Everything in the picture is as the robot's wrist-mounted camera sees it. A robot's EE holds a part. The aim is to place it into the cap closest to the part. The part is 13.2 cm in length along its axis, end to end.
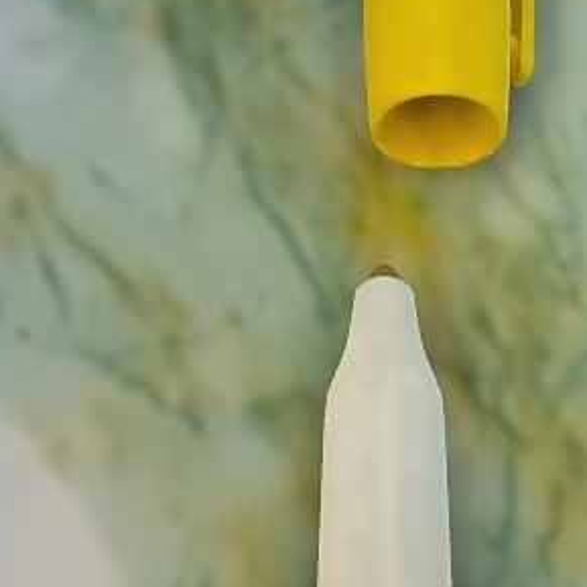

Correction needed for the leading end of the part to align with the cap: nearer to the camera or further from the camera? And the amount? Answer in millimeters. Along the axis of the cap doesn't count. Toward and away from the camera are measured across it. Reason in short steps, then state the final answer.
Leading end at (384, 266), cap at (438, 132)
Gap along the axis ≈ 14.2 mm
Pushed straight in, it lands at (384, 104)
Its miss has a component of 28.8 px nearer to the camera
Scale that way ≈ 7.74 px/mm
Offset = 28.8 / 7.74 = 3.7 mm
Final answer: Further, 3.7 mm
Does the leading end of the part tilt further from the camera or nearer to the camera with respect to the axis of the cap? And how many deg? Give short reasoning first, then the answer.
If it were straight, the part would be seen about 59° from end-on
It's seen about 52° from end-on
Its back end leans 59 - 52 = 7° nearer to the camera, so its leading end points further from the camera
Final answer: Further, 7°
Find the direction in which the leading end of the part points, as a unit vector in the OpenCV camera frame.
[0.00, -0.83, 0.55]
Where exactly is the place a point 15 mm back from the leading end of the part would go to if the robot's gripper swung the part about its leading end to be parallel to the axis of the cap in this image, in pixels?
(384, 453)
